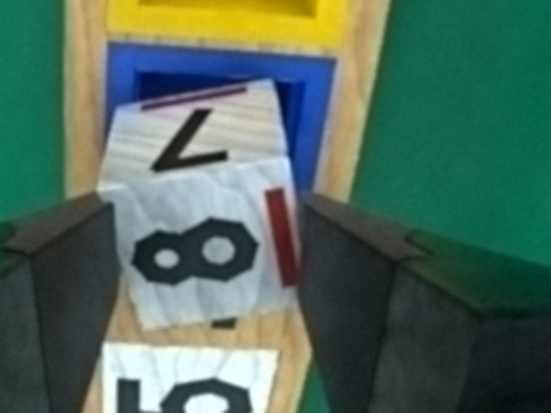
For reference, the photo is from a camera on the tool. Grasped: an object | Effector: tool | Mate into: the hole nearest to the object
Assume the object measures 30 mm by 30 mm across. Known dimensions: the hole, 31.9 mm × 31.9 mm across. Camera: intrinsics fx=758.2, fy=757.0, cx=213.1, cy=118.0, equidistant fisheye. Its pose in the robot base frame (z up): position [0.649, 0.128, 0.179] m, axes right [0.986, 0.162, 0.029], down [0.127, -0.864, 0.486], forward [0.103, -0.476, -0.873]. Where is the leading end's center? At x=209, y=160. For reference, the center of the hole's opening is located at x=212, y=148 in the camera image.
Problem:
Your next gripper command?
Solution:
Tilt the object's back end 3° to the far side, pivoting on its leading end. Twist it 16° clockwise, as seen from its back end. Move the object 0.8 mm right. Then slide it straight in.

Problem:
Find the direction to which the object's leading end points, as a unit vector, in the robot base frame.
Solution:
[0.03, -0.04, -1.00]

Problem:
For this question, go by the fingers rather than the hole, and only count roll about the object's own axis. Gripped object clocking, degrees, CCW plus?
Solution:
+12°

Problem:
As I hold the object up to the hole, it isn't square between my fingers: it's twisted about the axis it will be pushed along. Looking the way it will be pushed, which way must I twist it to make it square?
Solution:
Clockwise

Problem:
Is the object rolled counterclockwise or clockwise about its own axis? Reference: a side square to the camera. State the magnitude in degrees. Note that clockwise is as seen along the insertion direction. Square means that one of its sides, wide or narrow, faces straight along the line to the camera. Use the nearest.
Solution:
counterclockwise, 11°

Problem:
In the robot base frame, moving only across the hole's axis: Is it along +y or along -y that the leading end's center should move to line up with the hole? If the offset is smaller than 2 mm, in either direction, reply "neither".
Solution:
neither

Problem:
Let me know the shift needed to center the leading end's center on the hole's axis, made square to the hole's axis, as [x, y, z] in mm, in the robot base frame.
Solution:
[0.9, -0.1, 0.0]

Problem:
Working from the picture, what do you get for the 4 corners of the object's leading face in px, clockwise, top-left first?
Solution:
x=116, y=106, x=272, y=77, x=295, y=210, x=152, y=233

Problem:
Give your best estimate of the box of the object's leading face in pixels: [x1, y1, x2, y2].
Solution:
[116, 77, 295, 233]

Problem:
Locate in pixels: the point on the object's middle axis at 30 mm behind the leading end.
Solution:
x=209, y=252

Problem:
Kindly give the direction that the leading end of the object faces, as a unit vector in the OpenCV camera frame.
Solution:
[-0.01, -0.45, 0.89]

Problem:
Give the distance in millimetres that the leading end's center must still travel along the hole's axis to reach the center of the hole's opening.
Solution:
4.8 mm

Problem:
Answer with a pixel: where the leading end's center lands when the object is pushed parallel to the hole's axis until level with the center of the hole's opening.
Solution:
x=208, y=147

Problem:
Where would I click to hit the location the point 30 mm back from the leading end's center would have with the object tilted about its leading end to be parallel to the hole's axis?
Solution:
x=213, y=258
